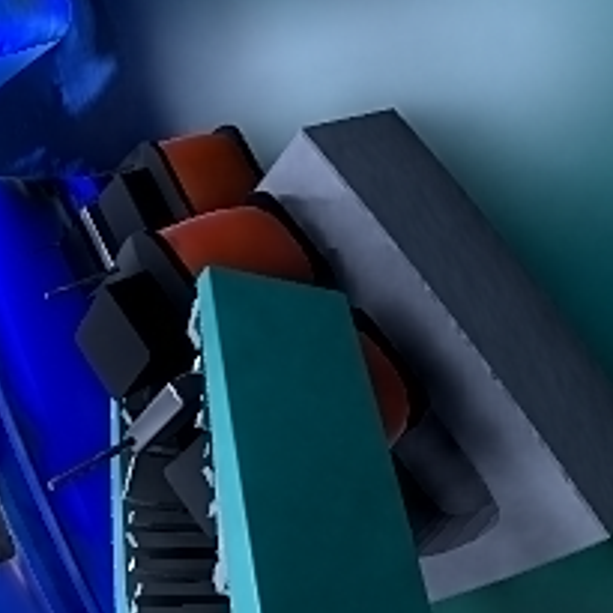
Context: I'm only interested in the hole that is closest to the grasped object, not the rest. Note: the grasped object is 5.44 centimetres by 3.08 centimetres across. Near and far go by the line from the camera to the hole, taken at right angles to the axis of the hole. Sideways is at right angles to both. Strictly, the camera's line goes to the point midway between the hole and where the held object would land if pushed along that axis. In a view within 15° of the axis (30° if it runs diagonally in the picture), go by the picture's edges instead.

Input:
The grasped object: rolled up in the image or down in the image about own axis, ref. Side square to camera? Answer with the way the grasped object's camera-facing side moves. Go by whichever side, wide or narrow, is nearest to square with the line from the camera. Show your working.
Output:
Across its leading end, its midline runs from [227, 226] to [389, 440]
Square to the camera, that would run from [237, 214] to [375, 447]
So it's rolled about 9° up in the image
So: up
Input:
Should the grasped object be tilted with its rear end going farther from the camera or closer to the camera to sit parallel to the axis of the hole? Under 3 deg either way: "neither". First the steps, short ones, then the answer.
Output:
If it were straight, the grasped object would be seen about 45° from end-on
It's seen about 45° from end-on
Its rear end leans 45 - 45 = 0°
So: neither
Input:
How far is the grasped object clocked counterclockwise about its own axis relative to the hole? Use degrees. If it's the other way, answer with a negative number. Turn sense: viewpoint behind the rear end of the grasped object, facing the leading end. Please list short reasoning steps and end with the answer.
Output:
Across its leading end, its midline runs from [227, 226] to [389, 440]
Matched to the hole, that would run from [227, 226] to [389, 441]
So it's rolled about 0°
So: 0
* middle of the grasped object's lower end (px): [306, 331]
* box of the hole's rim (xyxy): [273, 305, 496, 556]
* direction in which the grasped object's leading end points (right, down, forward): [0.69, -0.28, 0.67]
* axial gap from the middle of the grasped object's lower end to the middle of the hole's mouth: 4.9 mm
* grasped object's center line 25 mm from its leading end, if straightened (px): [214, 382]
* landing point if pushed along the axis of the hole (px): [322, 322]
